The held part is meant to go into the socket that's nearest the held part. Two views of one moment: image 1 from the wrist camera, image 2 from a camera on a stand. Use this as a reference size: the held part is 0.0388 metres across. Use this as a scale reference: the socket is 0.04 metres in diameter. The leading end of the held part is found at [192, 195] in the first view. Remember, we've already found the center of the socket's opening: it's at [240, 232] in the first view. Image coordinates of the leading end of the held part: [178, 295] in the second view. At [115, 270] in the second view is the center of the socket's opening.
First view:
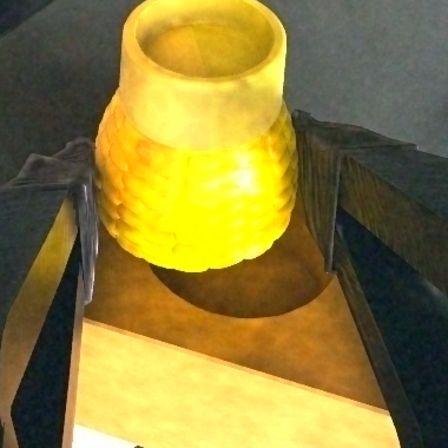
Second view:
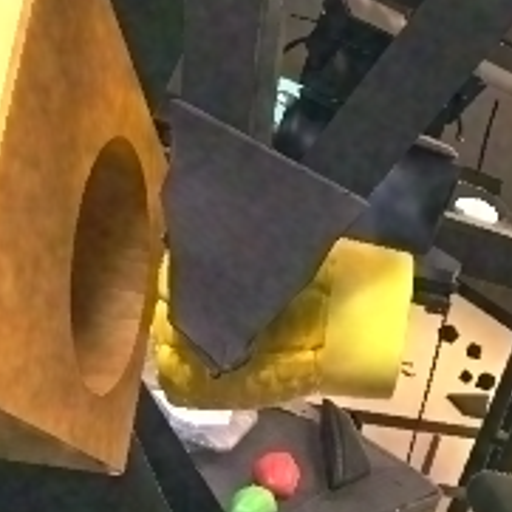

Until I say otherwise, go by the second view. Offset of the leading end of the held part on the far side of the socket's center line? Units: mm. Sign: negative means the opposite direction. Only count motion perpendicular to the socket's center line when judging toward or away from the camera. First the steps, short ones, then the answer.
The second view: leading end at [178, 295], socket at [115, 270]
The first view: leading end at [192, 195], socket at [240, 232]
Let g be the gap along the axis, d the offset away from the second view's camera, and s the offset downward in the second view
s ≈ 2.5 mm
In the second view it looks 10.5 mm out along the axis: 0.96 g + 0.28 d = 10.5
In the first view it looks -10.2 mm across the axis (right is positive): -0.98 d - 0.19 s = -10.2
Solving: g = 8.0 mm, d = 9.9 mm
So: 9.9
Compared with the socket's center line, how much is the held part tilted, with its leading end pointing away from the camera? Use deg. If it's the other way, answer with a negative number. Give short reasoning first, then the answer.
If it were straight, the held part would be seen about 78° from end-on
It's seen about 78° from end-on
Its back end leans 78 - 78 = 0°
So: 0
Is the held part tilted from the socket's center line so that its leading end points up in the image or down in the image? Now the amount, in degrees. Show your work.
Leading end at [178, 295]
30 mm back along its center line: [350, 320]
If it were straight, that would be at [350, 322]
The difference has a component of 1.7 px up in the image
At about 5.76 px/mm, that's 1.7 / 5.76 = 0.3 mm
Its back end leans asin(0.3 / 30) = 1° that way, so its leading end points down in the image
So: 1° down
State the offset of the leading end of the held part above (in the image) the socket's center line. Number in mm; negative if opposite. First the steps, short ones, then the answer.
Leading end at [178, 295], socket at [115, 270]
Gap along the axis ≈ 8.1 mm
Pushed straight in, it lands at [130, 287]
Its miss has a component of 15.1 px down in the image
Scale that way ≈ 6.15 px/mm
Offset = 15.1 / 6.15 = 2.5 mm
So: -2.5
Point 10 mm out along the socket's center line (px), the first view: [245, 199]
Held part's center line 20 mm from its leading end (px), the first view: [198, 120]
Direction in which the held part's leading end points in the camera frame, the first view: [-0.02, 0.69, 0.73]
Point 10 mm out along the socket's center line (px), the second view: [178, 280]
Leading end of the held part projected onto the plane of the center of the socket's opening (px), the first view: [190, 222]
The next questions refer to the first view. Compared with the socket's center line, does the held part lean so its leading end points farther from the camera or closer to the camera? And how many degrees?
1° farther
